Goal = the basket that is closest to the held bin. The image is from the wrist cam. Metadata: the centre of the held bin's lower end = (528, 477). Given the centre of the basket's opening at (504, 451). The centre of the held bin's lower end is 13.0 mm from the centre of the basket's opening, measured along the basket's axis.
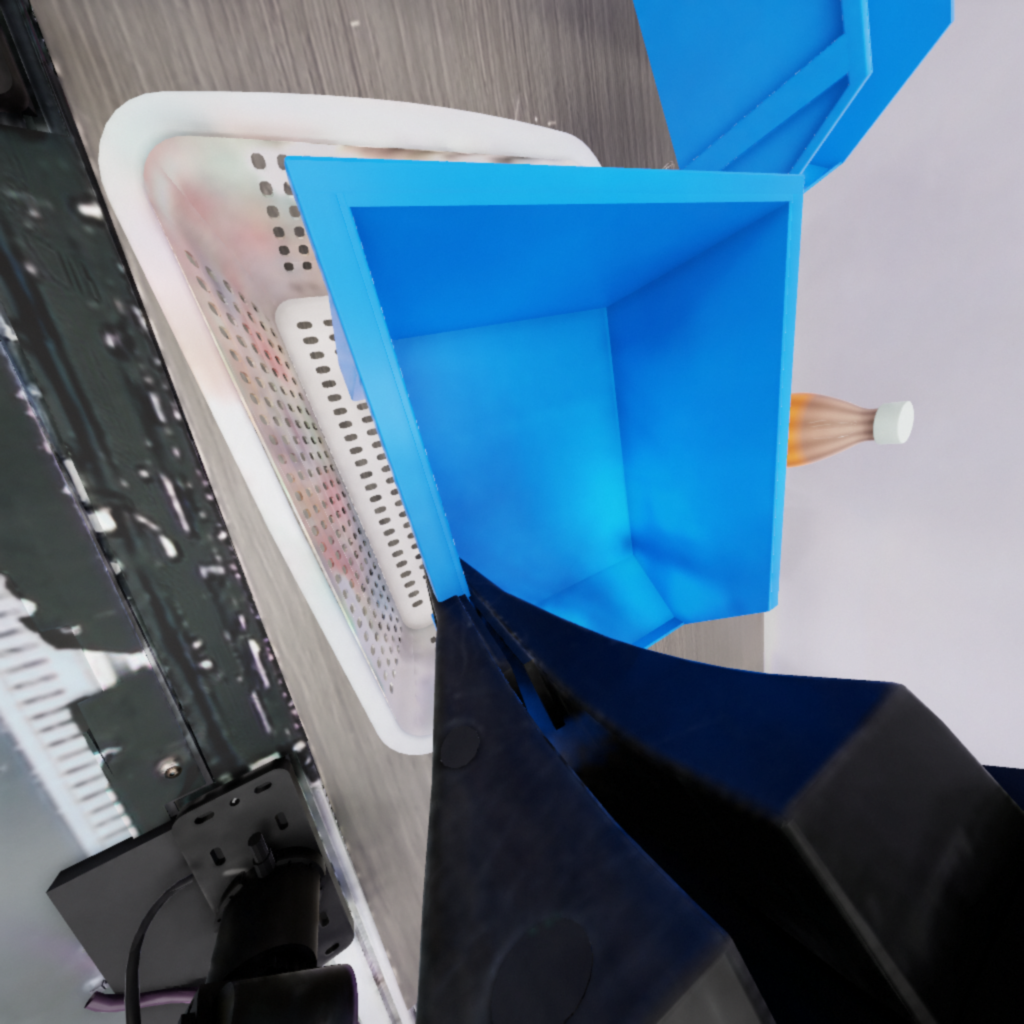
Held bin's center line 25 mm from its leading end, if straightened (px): (551, 479)
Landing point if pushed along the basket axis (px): (518, 477)
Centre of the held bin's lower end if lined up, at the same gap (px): (513, 450)
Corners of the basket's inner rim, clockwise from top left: (94, 119), (595, 156), (666, 582), (410, 757)
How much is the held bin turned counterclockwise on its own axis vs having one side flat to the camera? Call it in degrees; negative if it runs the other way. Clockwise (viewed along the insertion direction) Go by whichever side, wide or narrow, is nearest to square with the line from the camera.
30
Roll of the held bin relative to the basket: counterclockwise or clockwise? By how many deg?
1 deg clockwise
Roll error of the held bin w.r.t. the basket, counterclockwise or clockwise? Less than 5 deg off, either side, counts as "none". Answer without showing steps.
none
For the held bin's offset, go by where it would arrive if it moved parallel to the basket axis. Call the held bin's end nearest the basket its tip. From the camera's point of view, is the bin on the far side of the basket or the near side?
The far side
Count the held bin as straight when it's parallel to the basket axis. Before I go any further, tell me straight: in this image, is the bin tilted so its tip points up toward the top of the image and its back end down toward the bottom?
Yes
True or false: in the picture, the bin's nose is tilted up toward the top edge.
True
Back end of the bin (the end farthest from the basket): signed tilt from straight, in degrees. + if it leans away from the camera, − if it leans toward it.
-2°
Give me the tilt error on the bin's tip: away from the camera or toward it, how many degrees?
Away from the camera, 2°
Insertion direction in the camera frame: [-0.46, -0.12, 0.88]
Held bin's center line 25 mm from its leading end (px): (549, 483)
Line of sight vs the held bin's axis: 30 deg
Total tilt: 6 deg
